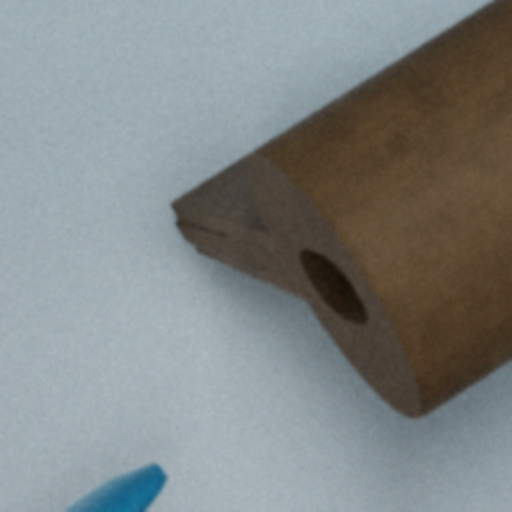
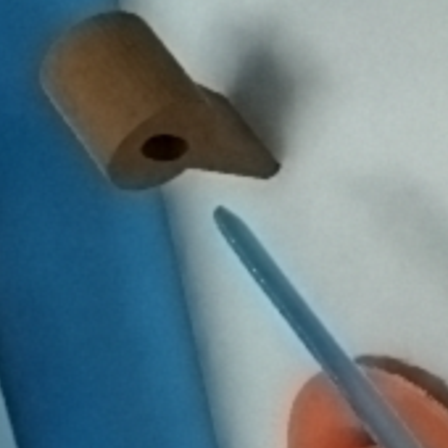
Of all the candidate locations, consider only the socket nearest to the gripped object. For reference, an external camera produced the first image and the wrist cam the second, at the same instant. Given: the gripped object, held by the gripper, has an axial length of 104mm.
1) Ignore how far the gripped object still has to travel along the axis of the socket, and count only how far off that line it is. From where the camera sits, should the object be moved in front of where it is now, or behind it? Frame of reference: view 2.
behind
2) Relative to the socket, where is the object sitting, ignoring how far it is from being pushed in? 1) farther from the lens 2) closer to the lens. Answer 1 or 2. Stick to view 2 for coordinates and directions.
2
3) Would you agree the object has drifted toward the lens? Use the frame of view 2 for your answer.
Yes
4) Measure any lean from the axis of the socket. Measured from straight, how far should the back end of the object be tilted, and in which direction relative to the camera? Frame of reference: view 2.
5°, away from the camera
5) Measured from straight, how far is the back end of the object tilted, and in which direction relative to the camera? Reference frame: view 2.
5°, toward the camera
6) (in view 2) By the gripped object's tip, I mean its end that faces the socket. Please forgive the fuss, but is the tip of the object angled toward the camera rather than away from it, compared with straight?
No
